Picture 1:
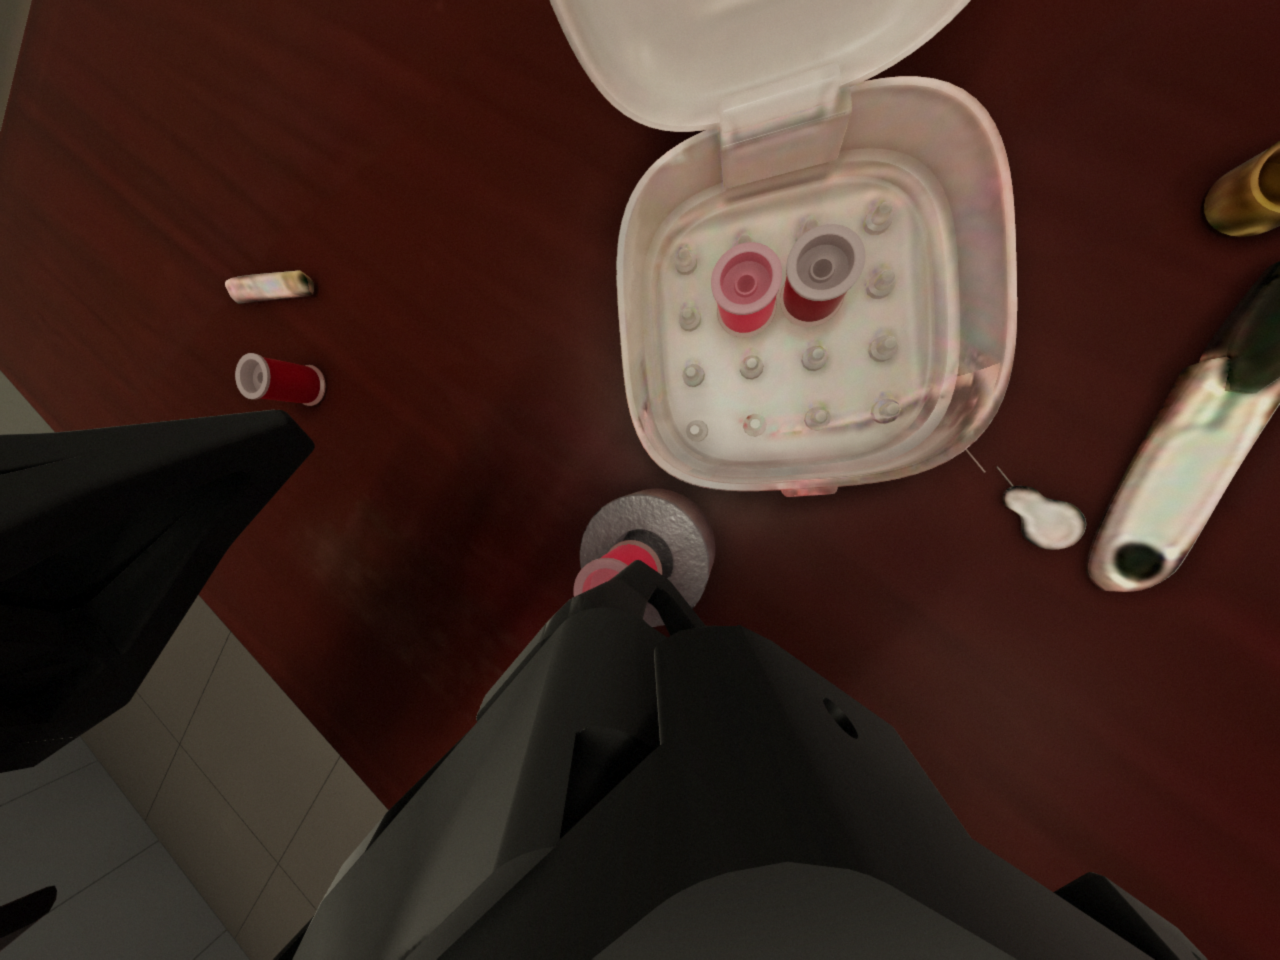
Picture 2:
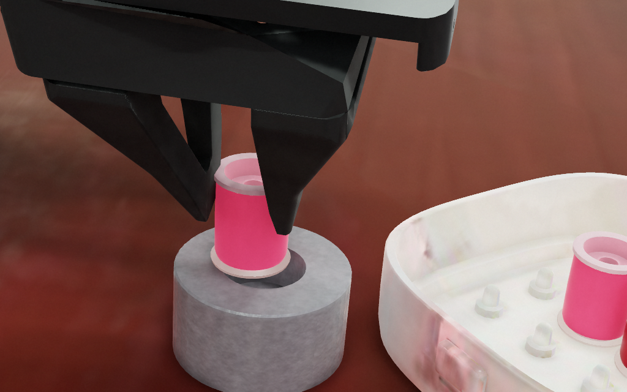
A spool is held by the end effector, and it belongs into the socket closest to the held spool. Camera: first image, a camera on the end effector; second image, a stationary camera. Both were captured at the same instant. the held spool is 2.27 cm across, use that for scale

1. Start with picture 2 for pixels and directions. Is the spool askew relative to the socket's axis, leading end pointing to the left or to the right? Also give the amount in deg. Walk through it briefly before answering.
Leading end at [250, 257]
20 mm back along its center line: [253, 195]
If it were straight, that would be at [253, 195]
The difference has a component of 0.4 px to the left
At about 3.63 px/mm, that's 0.4 / 3.63 = 0.1 mm
Its tail end leans asin(0.1 / 20) = 0° that way
Answer: 0 degrees

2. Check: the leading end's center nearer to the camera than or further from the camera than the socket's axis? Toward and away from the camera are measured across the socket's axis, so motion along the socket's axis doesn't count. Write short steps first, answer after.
Picture 2: leading end at [250, 257], socket at [263, 265]
Picture 1: leading end at [633, 569], socket at [641, 561]
Let g be the gap along the axis, d the offset away from picture 2's camera, and s the offset to the right in picture 2
s ≈ -3.8 mm
In picture 2 it looks 1.9 mm out along the axis: 0.85 g + 0.53 d = 1.9
In picture 1 it looks 0.1 mm across the axis (down is positive): -0.96 d - 0.28 s = 0.1
Solving: g = 1.6 mm, d = 1.0 mm
Answer: further

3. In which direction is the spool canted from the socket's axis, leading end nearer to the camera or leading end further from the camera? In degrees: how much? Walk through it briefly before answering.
If it were straight, the spool would be seen about 58° from end-on
It's seen about 58° from end-on
Its tail end leans 58 - 58 = 0°
Answer: 0 degrees

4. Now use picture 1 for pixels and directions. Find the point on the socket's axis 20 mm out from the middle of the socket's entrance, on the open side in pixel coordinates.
[624, 577]

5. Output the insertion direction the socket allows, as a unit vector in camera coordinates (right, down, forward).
[0.27, -0.06, 0.96]

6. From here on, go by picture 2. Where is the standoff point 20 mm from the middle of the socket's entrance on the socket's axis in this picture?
[267, 203]

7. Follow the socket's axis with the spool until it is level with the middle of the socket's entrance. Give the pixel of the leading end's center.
[250, 262]

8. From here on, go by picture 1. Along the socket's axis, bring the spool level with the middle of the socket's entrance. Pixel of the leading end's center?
[634, 568]
